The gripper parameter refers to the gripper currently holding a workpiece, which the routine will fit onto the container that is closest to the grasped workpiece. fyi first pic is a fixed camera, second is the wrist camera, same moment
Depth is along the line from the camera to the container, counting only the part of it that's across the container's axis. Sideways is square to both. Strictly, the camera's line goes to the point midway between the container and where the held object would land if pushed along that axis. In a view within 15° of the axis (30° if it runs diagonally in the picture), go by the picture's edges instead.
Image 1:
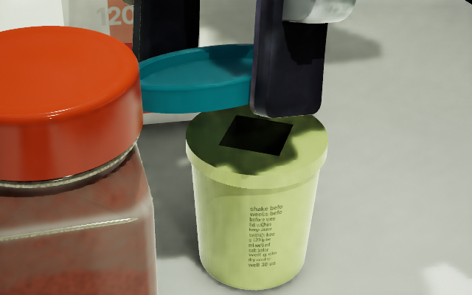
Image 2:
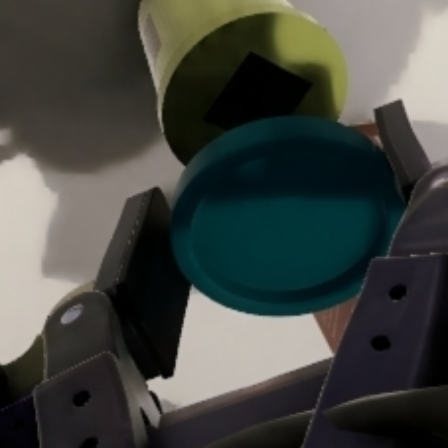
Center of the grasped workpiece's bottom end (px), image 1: x=209, y=87
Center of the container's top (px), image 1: x=256, y=134
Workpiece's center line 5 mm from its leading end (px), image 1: x=207, y=71
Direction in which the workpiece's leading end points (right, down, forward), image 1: [0.12, 0.94, 0.33]
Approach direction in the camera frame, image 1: [-0.02, 0.84, 0.55]
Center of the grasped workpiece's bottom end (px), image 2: x=287, y=209
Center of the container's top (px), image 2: x=258, y=101
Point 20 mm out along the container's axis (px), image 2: x=288, y=149
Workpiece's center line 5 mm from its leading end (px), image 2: x=289, y=226
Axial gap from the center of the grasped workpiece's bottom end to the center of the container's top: 20 mm
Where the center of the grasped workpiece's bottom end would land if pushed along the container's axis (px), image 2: x=258, y=158
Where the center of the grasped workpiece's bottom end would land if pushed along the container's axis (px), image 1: x=209, y=142
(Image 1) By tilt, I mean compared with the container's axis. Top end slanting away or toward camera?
away
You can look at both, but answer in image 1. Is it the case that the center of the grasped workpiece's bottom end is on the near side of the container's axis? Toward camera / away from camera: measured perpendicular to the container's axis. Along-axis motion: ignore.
Yes
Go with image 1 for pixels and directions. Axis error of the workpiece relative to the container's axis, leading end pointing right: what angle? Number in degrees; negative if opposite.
+8
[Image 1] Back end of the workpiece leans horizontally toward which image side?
Left
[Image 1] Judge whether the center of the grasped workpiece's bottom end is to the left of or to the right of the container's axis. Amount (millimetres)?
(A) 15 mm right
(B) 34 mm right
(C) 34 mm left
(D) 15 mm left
D
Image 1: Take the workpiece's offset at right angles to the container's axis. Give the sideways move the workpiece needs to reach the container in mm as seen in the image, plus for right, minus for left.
+15 mm
